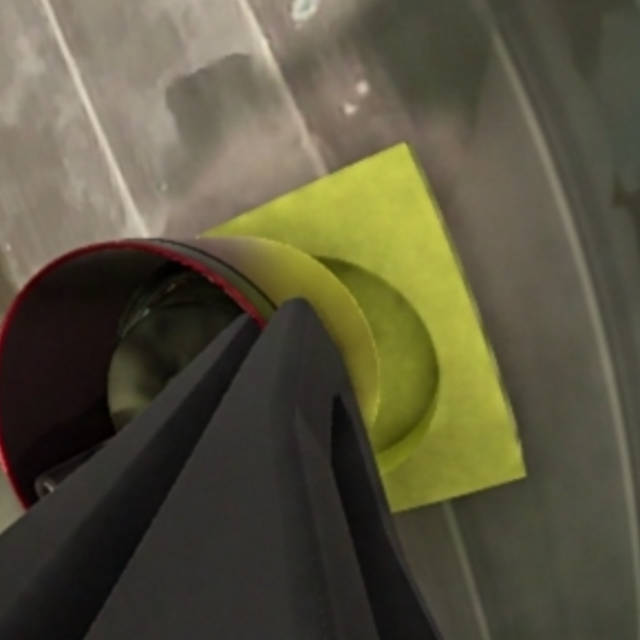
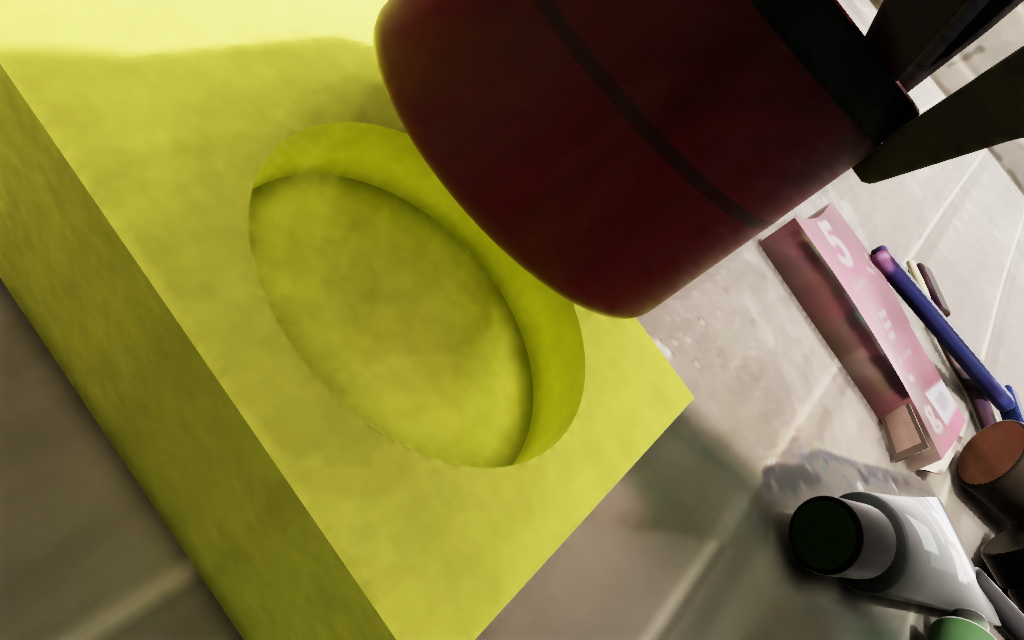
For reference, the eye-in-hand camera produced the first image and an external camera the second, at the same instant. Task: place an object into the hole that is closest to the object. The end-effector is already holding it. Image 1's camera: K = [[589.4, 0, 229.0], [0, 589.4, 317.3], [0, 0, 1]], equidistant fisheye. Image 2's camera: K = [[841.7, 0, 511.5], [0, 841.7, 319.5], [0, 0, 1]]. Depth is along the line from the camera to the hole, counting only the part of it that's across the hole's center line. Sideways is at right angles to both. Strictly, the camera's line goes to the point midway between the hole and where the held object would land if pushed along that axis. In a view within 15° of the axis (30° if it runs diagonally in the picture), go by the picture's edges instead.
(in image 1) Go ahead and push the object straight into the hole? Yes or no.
No. Tilt the object's back end 4° right and 8° down in the image, pivoting on its leading end. Move the object 13 mm right and 8 mm down in the image. Then slide it straight in.
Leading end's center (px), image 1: [244, 375]
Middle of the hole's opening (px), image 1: [312, 380]
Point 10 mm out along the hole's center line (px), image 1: [304, 395]
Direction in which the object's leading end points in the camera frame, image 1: [0.41, -0.13, 0.90]
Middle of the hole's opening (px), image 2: [437, 281]
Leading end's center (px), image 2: [524, 159]
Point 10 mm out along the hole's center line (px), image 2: [472, 249]
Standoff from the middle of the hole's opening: 21 mm
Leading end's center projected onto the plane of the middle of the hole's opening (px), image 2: [453, 228]
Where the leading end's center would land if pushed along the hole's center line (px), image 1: [268, 347]
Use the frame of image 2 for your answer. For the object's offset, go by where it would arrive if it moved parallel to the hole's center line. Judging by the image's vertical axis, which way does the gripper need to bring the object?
Down
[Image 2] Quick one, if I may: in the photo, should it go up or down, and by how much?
Down, 5 mm
